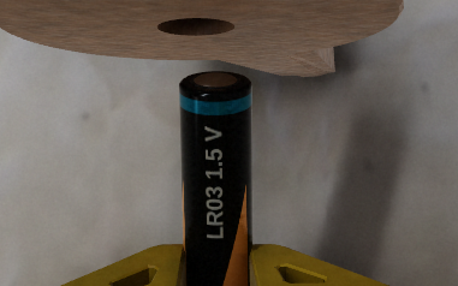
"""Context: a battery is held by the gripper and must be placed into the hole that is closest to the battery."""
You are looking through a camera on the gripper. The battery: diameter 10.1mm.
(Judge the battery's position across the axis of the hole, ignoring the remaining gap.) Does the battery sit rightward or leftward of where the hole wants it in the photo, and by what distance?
Rightward, 3 mm
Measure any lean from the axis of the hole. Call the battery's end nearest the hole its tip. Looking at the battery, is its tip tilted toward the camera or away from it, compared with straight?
toward
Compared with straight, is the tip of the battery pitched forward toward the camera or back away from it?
The tip is pitched forward toward the camera.
